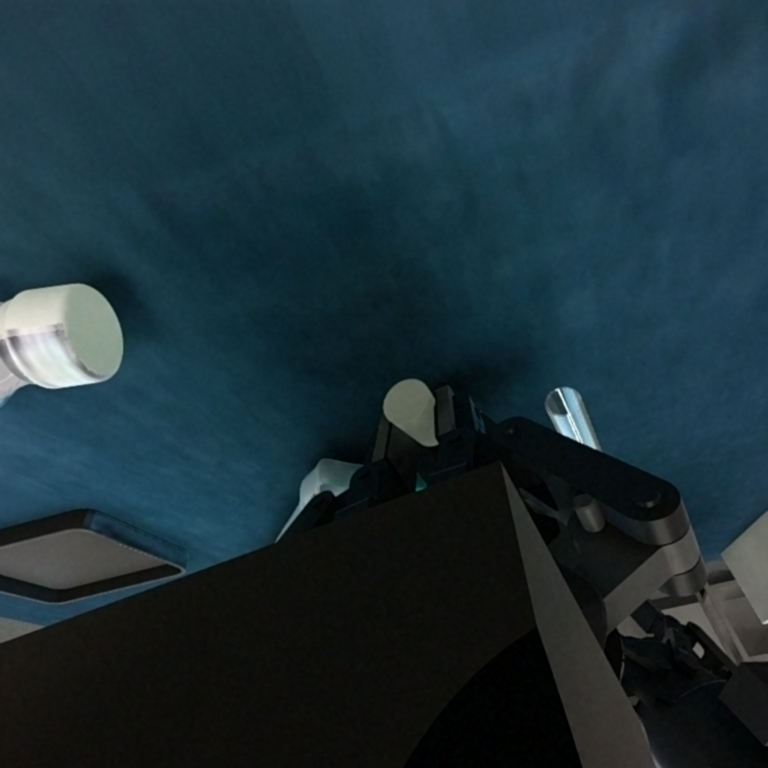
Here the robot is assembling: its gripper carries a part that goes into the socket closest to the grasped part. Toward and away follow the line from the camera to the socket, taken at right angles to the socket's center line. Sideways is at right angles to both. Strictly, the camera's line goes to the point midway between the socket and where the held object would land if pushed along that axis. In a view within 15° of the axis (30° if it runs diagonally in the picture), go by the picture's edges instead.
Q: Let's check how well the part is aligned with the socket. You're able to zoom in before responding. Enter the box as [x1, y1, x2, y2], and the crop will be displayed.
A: [380, 380, 520, 520]
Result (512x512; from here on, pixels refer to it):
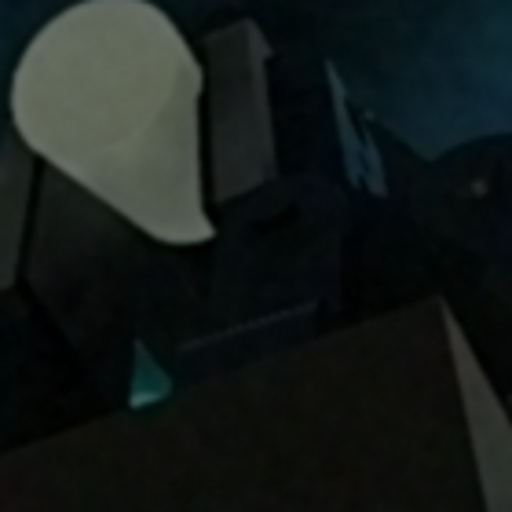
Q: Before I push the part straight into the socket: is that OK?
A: No. Swing the part's tail end 4 degrees further from the camera, pivoting on its leading end. Then guide it straight in.
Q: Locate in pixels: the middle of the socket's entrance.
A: (255, 241)
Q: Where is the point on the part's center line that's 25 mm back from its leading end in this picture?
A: (101, 84)
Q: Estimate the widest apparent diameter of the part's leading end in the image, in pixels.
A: 134 px
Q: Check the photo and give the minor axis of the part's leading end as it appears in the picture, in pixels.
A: 111 px
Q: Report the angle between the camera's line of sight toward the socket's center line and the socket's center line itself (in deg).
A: 36 degrees
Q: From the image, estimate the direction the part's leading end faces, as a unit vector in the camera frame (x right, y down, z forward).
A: [0.47, 0.50, 0.73]
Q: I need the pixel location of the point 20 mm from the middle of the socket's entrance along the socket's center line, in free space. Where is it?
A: (187, 165)
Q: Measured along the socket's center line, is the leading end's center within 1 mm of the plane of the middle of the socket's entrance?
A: no
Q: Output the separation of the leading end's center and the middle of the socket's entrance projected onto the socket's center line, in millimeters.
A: 16.9 mm
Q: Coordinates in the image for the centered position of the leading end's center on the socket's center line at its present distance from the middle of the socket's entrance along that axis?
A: (198, 178)
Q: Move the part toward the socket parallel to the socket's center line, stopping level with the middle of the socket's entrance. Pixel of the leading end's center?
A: (250, 246)
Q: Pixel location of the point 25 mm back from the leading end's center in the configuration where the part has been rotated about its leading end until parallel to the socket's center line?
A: (95, 73)
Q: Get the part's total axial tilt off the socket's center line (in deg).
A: 4 degrees
